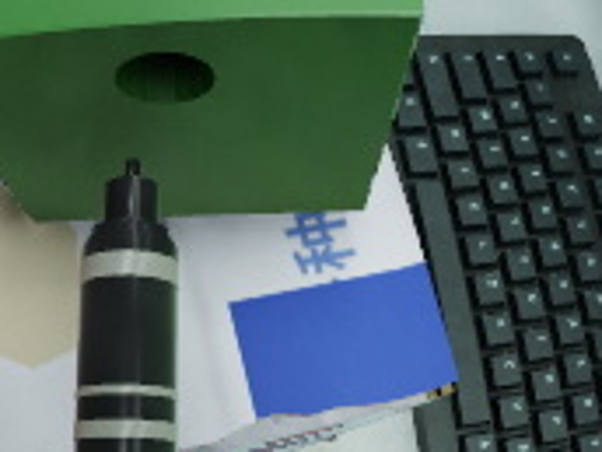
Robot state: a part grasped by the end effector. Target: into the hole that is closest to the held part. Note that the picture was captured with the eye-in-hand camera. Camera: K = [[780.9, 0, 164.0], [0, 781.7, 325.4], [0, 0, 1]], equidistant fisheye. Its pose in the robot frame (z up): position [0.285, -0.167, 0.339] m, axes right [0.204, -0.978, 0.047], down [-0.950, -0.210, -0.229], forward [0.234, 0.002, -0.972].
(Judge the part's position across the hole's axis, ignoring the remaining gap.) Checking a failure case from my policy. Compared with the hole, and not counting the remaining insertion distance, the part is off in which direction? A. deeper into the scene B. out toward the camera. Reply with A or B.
A

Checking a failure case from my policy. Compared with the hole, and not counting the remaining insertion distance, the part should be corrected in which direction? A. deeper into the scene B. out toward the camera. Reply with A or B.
B

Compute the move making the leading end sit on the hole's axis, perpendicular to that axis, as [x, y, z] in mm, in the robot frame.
[0.8, -3.9, 4.9]

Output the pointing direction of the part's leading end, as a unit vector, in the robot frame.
[0.98, 0.19, 0.00]

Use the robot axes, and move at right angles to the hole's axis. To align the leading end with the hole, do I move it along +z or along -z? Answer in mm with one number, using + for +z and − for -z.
5

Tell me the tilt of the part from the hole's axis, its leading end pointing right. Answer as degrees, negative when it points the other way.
0
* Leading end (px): (132,158)
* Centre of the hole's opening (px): (164,79)
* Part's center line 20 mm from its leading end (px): (129,304)
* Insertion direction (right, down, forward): [0.01, -0.97, 0.23]
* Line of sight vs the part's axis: 64 degrees
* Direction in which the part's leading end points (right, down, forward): [0.01, -0.97, 0.23]
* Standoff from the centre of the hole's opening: 9 mm
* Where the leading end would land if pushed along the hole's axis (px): (134,96)
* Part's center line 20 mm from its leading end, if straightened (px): (129,304)
